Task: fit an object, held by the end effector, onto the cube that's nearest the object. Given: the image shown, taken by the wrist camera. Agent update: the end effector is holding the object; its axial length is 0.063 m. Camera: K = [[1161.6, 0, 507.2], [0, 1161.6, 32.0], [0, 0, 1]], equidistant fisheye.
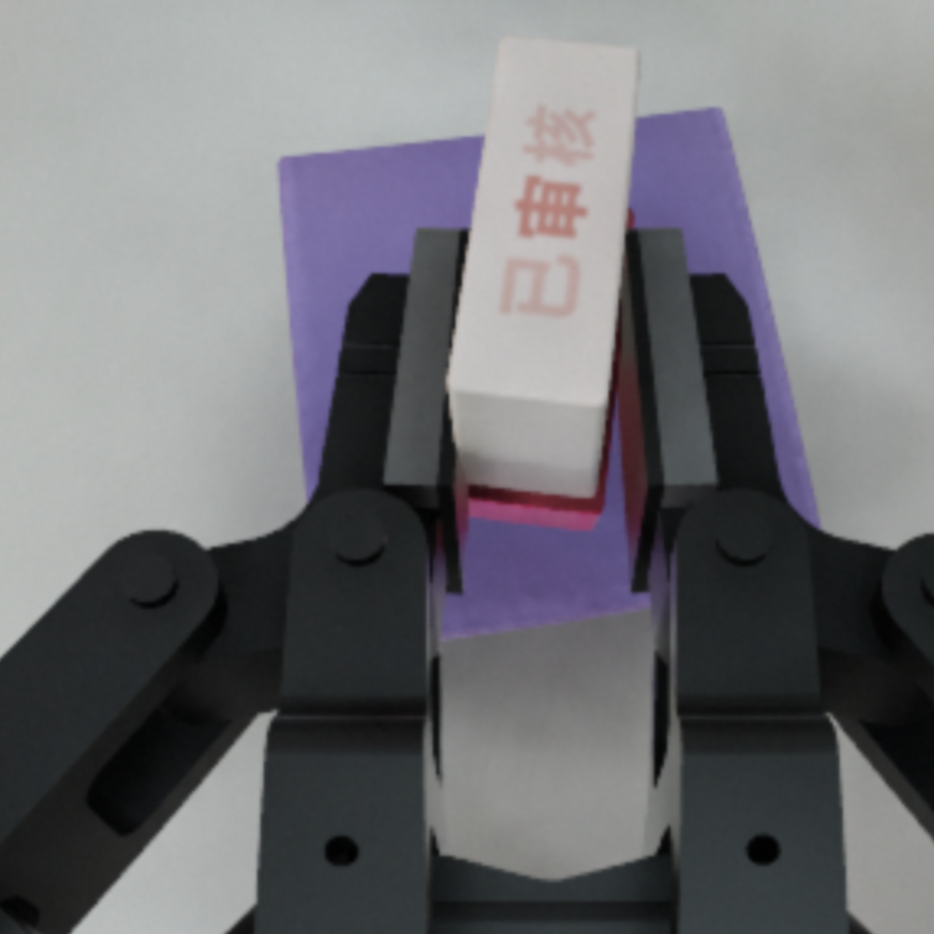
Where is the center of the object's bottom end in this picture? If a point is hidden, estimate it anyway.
[543, 384]
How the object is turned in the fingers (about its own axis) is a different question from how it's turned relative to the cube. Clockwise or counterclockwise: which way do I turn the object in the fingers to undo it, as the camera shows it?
counterclockwise
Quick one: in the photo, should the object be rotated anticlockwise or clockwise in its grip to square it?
It should be rotated anticlockwise in its grip.
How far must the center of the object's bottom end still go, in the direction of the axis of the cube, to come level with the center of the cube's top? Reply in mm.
Unclear when looking along the axis: roughly 0 to 8 mm. A side view would help.
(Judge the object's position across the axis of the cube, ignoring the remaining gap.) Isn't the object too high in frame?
No
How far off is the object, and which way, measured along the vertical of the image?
4.0 mm toward the bottom
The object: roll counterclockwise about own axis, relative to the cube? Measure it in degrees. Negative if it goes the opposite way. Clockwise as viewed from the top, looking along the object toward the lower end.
-16
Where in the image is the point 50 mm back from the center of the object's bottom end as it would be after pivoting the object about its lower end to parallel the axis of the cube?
[585, 262]
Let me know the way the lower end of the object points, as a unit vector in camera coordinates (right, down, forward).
[0.02, 0.51, 0.86]
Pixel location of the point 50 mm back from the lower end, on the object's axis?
[548, 260]
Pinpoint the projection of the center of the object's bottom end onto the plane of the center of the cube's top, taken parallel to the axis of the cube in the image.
[541, 390]
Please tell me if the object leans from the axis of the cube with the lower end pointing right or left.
right
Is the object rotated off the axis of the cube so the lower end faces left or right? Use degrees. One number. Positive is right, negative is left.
4
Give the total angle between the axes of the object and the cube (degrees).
4 degrees
